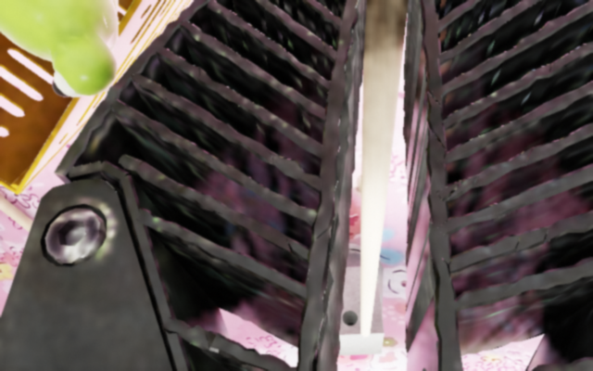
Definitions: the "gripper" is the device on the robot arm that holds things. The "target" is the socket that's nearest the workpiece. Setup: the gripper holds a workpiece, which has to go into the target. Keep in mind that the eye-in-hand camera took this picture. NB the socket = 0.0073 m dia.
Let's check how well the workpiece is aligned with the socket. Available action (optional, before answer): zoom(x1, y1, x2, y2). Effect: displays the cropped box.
zoom(320, 271, 420, 371)
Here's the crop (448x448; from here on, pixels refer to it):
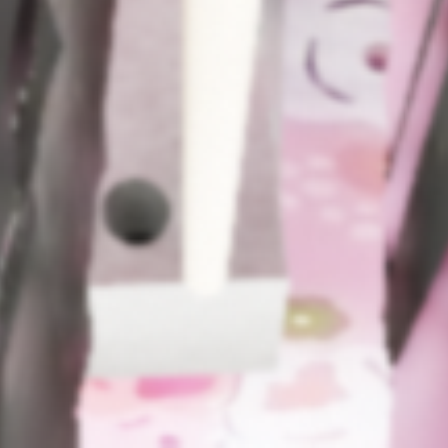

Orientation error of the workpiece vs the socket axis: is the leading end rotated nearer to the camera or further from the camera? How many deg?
0°

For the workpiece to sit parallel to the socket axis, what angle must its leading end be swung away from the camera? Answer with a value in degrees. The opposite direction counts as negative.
0

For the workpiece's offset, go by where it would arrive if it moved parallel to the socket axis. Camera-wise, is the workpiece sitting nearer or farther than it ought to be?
nearer

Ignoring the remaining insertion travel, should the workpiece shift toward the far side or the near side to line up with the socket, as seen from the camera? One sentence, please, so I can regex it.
It should shift toward the far side.

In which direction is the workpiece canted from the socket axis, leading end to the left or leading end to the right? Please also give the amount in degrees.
1° left

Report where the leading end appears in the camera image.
(204, 277)

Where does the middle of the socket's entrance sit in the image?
(136, 211)

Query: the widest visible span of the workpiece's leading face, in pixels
44

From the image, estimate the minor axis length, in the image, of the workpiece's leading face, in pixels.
41

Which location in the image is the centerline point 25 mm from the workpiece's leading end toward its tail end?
(208, 207)

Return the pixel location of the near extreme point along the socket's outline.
(136, 245)

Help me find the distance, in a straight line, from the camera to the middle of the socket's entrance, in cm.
25.2 cm

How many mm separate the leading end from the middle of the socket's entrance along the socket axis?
3.2 mm

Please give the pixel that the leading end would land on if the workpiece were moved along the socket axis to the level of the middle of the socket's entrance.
(204, 285)

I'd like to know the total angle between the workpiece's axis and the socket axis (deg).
1
